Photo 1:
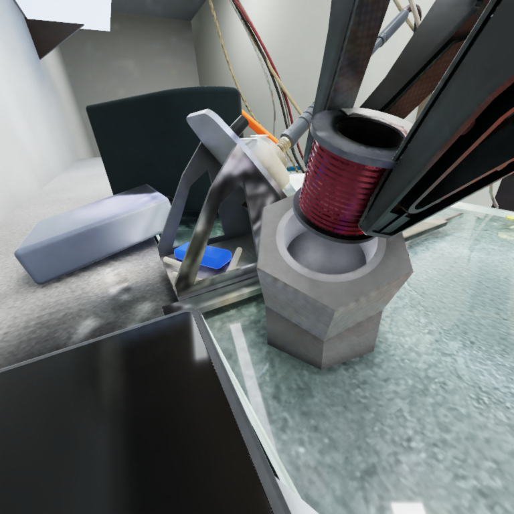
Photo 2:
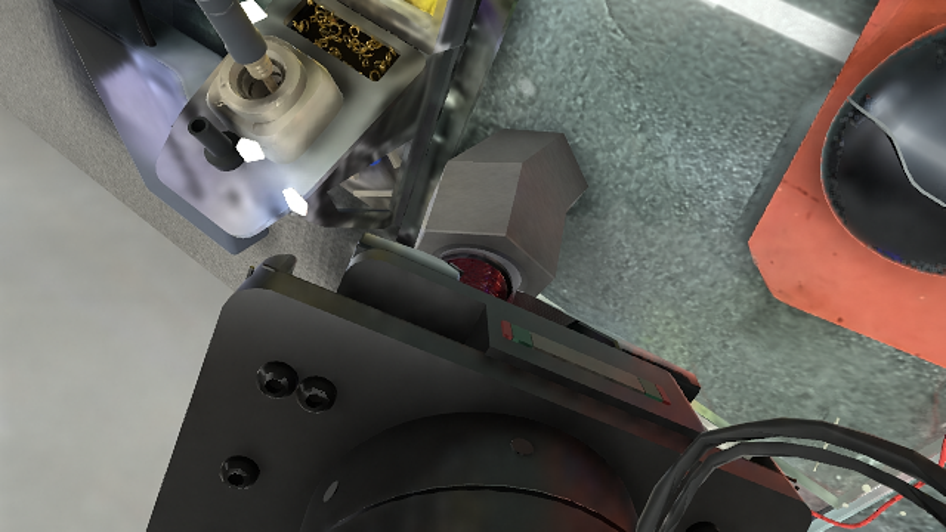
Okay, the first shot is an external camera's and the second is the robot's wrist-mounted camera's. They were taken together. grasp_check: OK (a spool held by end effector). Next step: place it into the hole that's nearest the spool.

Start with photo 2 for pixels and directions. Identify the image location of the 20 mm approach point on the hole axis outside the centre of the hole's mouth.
(465, 321)

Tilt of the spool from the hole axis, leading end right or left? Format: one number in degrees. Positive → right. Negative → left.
-1

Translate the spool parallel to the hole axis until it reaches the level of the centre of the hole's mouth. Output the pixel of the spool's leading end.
(474, 265)

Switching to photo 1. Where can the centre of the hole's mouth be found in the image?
(329, 234)

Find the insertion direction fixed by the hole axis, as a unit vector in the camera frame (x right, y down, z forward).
[0.12, 0.54, 0.83]

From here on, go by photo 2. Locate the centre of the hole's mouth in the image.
(478, 273)

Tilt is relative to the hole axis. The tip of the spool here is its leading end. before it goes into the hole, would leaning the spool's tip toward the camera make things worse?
no

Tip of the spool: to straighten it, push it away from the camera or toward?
Toward

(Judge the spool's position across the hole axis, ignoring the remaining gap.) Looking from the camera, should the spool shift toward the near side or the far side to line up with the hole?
Far side

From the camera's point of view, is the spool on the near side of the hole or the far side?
The near side.

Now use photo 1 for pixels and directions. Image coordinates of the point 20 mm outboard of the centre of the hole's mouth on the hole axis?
(337, 191)

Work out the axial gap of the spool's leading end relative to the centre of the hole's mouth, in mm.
7.1

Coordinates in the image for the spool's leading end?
(337, 210)

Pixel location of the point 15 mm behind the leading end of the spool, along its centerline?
(354, 170)

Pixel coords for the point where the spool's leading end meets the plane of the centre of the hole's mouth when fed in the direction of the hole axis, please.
(334, 224)

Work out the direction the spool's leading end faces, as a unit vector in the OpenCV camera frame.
[-0.08, 0.64, 0.76]

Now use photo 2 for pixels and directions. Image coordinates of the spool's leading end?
(469, 282)

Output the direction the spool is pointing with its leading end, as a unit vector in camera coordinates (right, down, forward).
[0.16, -0.69, 0.71]
